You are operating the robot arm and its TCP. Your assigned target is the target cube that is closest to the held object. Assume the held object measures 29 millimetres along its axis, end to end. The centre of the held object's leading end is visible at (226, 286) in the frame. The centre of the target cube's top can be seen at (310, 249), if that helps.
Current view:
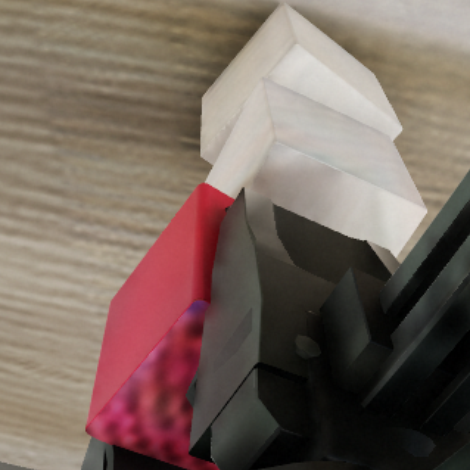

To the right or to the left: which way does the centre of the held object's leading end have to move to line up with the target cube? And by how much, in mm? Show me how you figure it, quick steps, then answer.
Leading end at (226, 286), target cube at (310, 249)
Gap along the axis ≈ 4.7 mm
Pushed straight on, it lands at (226, 270)
Its miss has a component of 86.3 px to the left
Scale that way ≈ 5.98 px/mm
Offset = 86.3 / 5.98 = 14.4 mm
=> 14.4 mm right

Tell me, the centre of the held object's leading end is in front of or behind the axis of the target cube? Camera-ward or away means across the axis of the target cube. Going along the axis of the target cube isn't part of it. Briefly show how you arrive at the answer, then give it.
Leading end at (226, 286), target cube at (310, 249)
Gap along the axis ≈ 4.7 mm
Pushed straight on, it lands at (226, 270)
Its miss has a component of 10.3 px away from the viewer
Scale that way ≈ 4.93 px/mm
Offset = 10.3 / 4.93 = 2.1 mm
=> Behind

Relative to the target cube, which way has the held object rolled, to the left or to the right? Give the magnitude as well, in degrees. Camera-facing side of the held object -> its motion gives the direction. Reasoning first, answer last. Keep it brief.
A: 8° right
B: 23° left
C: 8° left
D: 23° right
Across its leading end, its midline runs from (151, 245) to (296, 324)
Matched to the target cube, that would run from (145, 255) to (303, 315)
So it's rolled about 8° to the right
=> A

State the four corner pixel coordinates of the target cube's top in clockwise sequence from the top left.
(274, 141), (431, 212), (339, 340), (192, 285)

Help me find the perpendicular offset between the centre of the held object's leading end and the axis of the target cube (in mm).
14.6
